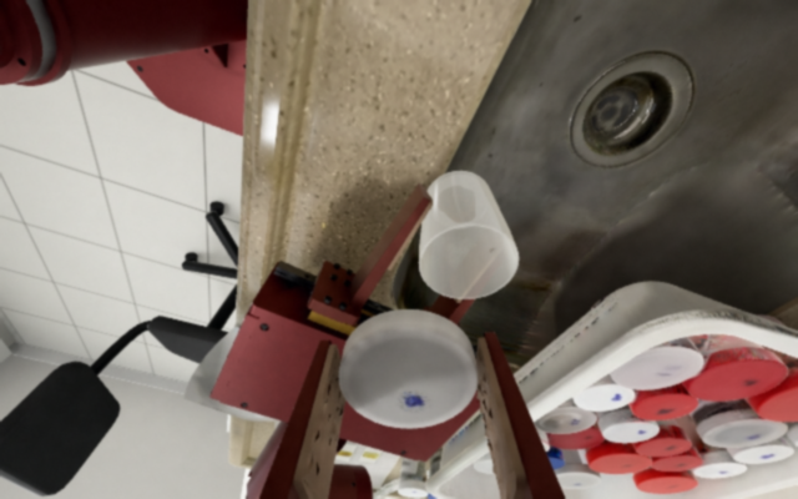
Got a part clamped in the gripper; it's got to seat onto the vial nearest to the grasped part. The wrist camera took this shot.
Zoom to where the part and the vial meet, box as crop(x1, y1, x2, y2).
crop(250, 80, 630, 460)
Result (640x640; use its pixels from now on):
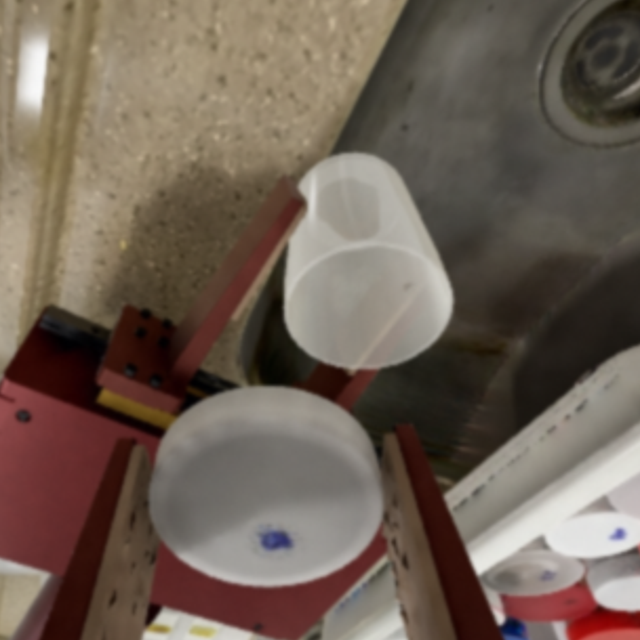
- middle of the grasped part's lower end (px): (265, 474)
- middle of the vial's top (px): (366, 312)
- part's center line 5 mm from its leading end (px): (266, 494)
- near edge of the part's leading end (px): (254, 384)
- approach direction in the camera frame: [0.07, -0.61, 0.79]
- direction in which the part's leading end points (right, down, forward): [0.02, -0.43, 0.90]
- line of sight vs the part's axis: 46 degrees
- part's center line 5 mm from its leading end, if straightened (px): (264, 498)
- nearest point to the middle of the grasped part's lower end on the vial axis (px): (387, 448)
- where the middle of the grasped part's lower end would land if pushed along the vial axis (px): (273, 341)
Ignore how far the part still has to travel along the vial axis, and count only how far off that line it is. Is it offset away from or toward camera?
Away
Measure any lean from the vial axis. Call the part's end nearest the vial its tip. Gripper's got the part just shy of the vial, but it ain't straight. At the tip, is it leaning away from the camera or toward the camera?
Away
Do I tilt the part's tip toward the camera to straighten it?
Yes.
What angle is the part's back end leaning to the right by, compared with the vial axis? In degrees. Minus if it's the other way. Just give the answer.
4
